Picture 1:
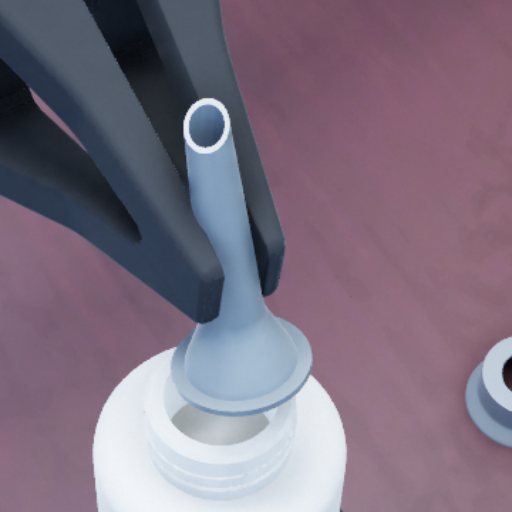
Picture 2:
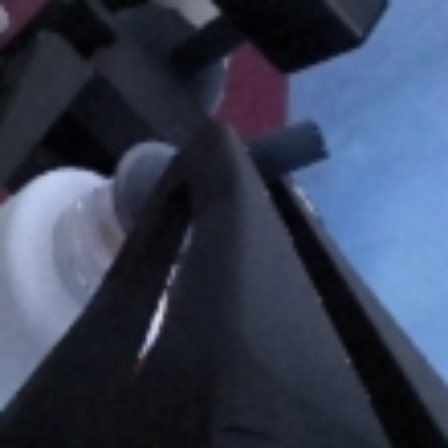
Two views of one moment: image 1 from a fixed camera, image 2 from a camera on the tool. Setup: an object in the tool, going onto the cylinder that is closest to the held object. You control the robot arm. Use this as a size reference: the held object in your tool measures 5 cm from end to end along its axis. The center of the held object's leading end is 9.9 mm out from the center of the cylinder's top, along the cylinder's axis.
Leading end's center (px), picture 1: [241, 365]
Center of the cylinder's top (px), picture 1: [220, 395]
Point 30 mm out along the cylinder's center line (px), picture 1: [220, 289]
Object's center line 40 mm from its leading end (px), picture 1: [212, 166]
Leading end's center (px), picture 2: [157, 197]
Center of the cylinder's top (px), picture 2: [135, 232]
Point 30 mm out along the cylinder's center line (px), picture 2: [231, 170]
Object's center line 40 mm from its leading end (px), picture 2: [290, 148]
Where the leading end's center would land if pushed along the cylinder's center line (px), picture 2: [127, 216]
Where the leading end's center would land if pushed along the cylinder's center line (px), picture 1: [241, 399]

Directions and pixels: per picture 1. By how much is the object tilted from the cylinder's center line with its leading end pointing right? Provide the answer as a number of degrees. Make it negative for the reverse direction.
7

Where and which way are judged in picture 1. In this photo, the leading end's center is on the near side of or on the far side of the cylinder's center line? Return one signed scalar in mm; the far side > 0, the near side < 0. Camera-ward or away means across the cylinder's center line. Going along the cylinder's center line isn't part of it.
-1

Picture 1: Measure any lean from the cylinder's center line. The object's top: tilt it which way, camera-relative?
Toward the camera.

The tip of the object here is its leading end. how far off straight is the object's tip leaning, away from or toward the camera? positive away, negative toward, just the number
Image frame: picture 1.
-13°

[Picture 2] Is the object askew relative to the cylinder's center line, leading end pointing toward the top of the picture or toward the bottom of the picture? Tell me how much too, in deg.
Up, 8 deg

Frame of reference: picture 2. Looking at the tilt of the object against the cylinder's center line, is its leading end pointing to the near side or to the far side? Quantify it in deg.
Far side, 12 deg
